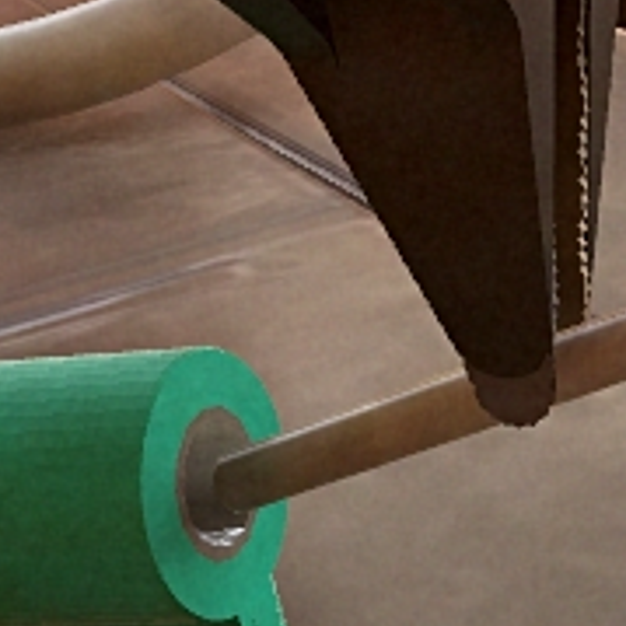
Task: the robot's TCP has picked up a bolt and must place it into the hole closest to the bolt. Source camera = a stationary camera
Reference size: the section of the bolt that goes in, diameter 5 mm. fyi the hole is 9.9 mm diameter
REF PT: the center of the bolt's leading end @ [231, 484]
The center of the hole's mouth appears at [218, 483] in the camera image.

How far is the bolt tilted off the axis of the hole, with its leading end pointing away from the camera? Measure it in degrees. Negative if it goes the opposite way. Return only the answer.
7
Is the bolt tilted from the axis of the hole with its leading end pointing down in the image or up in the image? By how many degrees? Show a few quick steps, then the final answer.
Leading end at [231, 484]
30 mm back along its center line: [553, 370]
If it were straight, that would be at [589, 465]
The difference has a component of 95.8 px up in the image
At about 13.74 px/mm, that's 95.8 / 13.74 = 7.0 mm
Its tail end leans asin(7.0 / 30) = 13° that way, so its leading end points down in the image
Final answer: down, 13°
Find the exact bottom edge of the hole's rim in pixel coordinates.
[220, 548]
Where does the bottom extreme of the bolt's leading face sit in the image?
[238, 515]
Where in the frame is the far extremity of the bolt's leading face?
[251, 482]
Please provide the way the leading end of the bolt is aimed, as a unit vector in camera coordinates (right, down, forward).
[-0.87, 0.31, 0.38]
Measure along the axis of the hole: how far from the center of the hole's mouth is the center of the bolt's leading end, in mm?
1.3 mm
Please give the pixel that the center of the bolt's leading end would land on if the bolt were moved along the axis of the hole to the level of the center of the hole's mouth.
[217, 484]
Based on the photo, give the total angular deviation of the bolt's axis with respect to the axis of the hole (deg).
15°
